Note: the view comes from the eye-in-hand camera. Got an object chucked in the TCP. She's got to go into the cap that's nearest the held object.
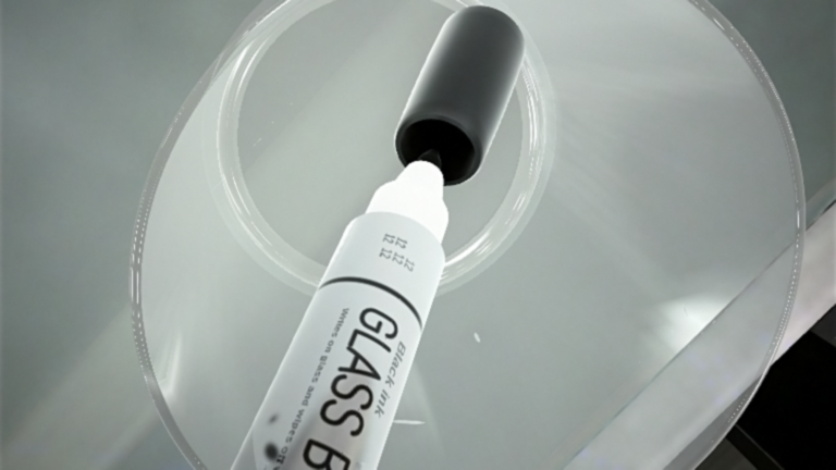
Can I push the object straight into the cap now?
Yes. It's lined up and straight, so slide it straight in.
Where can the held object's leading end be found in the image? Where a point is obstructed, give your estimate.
(433, 152)
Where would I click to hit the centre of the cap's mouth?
(437, 151)
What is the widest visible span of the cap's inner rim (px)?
77 px
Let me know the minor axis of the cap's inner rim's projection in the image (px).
59 px
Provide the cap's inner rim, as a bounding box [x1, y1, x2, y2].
[400, 119, 475, 181]
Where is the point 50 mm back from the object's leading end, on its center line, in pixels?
(336, 393)
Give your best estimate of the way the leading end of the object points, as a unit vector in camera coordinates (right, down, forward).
[0.26, -0.68, 0.69]
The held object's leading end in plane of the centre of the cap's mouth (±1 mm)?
no
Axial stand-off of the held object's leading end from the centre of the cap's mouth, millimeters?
2.8 mm
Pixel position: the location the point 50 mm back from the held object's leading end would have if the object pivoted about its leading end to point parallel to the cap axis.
(332, 387)
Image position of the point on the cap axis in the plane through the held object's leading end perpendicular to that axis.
(433, 160)
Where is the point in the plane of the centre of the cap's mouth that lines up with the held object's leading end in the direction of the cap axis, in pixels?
(438, 142)
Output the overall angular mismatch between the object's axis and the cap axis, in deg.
1°
